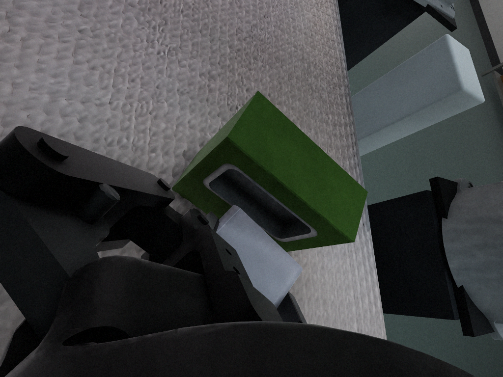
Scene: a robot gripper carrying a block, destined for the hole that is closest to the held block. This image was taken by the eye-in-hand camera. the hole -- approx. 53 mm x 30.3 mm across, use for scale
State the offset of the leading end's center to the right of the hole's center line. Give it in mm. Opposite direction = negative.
8.8
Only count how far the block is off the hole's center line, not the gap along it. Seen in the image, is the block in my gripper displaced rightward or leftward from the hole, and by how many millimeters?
Rightward, 8.8 mm
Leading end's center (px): (260, 241)
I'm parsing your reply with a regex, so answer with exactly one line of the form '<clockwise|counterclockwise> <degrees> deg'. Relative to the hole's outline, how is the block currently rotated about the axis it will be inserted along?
counterclockwise 12 deg
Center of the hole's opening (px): (258, 207)
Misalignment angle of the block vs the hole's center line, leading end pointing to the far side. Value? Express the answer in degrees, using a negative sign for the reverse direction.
1
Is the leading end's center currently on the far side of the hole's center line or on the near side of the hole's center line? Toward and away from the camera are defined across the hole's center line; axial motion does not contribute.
Far side
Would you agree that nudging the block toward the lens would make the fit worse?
No
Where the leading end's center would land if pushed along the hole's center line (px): (267, 228)
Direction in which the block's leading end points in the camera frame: [0.61, -0.63, 0.49]
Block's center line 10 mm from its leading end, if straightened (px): (253, 258)
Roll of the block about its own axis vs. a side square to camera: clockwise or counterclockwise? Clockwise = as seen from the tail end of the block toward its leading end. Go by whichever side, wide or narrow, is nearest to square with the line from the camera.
Clockwise
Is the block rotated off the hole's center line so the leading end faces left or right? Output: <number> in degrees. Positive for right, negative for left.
14
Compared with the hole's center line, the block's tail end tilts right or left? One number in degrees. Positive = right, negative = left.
-14
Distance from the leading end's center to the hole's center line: 19.5 mm
